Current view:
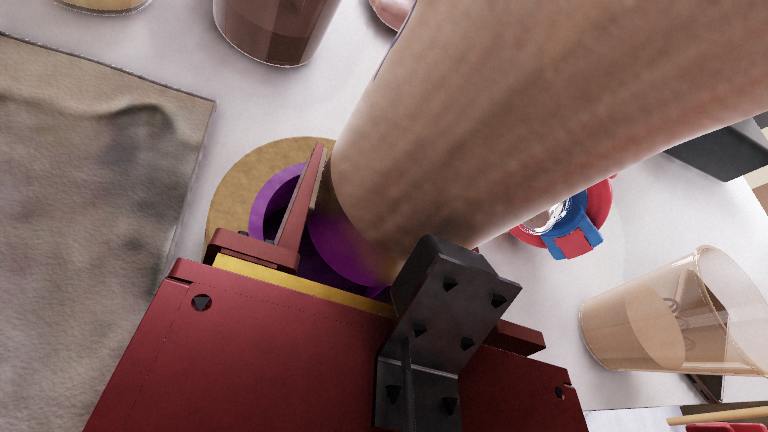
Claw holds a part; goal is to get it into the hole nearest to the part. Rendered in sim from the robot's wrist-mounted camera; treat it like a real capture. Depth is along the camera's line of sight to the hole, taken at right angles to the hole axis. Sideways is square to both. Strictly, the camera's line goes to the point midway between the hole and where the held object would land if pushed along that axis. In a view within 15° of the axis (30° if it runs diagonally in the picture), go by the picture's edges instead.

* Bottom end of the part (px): (369, 224)
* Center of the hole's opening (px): (337, 232)
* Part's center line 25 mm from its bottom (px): (390, 203)
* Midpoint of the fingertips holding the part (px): (387, 193)
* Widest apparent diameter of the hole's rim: 146 px
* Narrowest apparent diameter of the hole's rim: 125 px
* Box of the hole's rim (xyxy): [263, 170, 400, 304]
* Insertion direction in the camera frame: [-0.45, 0.43, 0.78]
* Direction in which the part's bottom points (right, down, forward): [-0.46, 0.43, 0.78]
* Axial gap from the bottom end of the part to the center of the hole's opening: 1.8 mm
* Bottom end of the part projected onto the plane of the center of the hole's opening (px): (367, 225)
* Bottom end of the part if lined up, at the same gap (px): (339, 231)
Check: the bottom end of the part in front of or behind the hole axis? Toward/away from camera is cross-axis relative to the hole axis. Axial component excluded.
Behind
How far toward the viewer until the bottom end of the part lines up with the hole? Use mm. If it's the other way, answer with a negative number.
16.0
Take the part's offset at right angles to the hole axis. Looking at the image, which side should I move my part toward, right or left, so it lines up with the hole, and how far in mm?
Left, 9.0 mm
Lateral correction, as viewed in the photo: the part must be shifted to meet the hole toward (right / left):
Left
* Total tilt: 0.4°
